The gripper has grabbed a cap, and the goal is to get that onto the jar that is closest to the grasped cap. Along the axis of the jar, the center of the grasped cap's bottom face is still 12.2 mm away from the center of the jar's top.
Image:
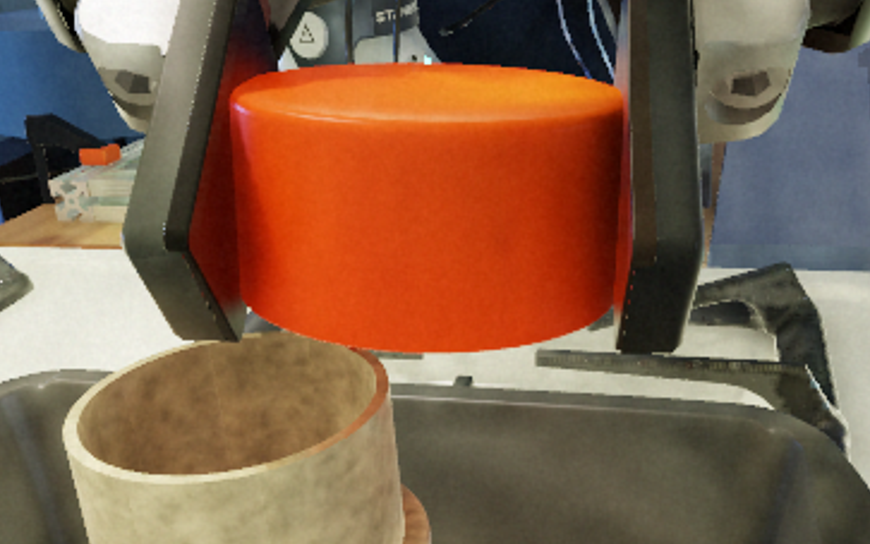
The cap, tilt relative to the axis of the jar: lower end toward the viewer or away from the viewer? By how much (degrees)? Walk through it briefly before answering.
Lower end at (427, 282)
20 mm back along its center line: (431, 110)
If it were straight, that would be at (414, 111)
The difference has a component of 0.6 px away from the viewer
At about 2.07 px/mm, that's 0.6 / 2.07 = 0.3 mm
Its rear end leans asin(0.3 / 20) = 1° that way, so its lower end points toward the viewer
Answer: toward, 1 deg

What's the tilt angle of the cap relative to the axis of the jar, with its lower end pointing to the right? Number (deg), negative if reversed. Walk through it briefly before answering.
Lower end at (427, 282)
20 mm back along its center line: (431, 110)
If it were straight, that would be at (414, 111)
The difference has a component of 16.7 px to the right
At about 9.08 px/mm, that's 16.7 / 9.08 = 1.8 mm
Its rear end leans asin(1.8 / 20) = 5° that way, so its lower end points to the left
Answer: -5

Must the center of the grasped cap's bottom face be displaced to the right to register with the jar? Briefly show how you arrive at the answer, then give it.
Lower end at (427, 282), jar at (229, 395)
Gap along the axis ≈ 12.2 mm
Pushed straight on, it lands at (435, 377)
Its miss has a component of 206.4 px to the right
Scale that way ≈ 8.34 px/mm
Offset = 206.4 / 8.34 = 24.7 mm
Answer: no

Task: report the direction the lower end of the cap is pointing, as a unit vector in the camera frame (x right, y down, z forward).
[-0.02, 0.93, 0.36]
